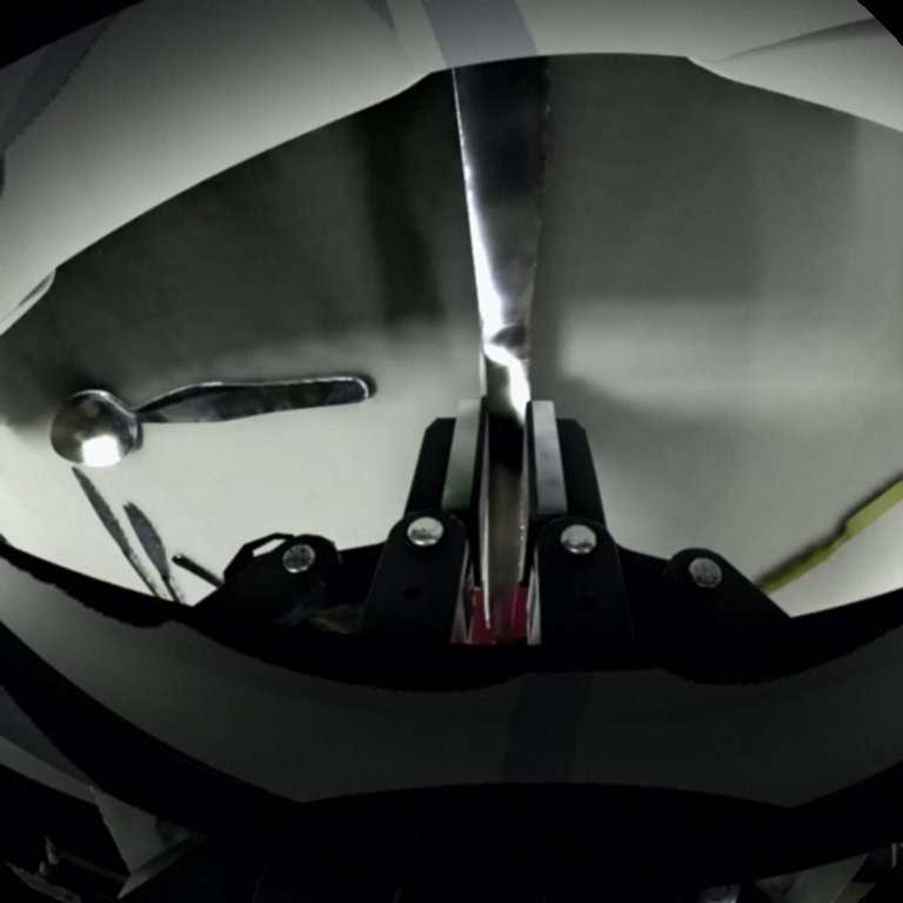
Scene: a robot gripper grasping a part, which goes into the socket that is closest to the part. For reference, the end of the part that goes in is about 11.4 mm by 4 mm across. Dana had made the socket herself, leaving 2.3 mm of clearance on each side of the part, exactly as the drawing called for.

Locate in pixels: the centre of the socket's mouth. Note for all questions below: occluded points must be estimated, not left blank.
(511, 646)

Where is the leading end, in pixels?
(499, 632)

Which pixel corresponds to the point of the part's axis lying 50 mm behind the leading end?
(502, 556)

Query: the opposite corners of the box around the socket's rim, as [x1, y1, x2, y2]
[492, 635, 531, 657]

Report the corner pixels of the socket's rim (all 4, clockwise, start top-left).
(492, 638), (530, 635), (531, 653), (492, 657)

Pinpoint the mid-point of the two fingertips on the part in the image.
(508, 433)

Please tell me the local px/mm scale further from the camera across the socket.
2.1

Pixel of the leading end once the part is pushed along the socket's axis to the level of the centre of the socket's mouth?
(502, 641)

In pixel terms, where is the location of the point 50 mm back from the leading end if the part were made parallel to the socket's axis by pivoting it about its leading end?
(480, 568)

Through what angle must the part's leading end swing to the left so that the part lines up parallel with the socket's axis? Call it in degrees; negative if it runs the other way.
-8.7

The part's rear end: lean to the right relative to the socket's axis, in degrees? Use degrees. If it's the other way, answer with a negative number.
8.7

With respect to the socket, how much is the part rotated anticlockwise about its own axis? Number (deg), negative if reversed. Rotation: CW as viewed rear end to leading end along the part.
26.2

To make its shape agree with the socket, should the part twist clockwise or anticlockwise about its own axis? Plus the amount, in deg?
Clockwise, 26.2 degrees

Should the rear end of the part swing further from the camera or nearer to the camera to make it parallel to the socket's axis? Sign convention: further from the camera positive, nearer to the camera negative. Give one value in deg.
-2.6

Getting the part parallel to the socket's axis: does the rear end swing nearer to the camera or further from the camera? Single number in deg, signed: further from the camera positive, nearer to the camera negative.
-2.6

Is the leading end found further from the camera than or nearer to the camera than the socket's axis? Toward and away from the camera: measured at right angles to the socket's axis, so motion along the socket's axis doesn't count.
Further

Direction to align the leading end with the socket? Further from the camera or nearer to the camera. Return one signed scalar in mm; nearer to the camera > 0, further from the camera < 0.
3.5

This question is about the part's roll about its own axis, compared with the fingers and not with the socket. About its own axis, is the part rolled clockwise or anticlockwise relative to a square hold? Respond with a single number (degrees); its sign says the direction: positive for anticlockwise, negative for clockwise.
30.3
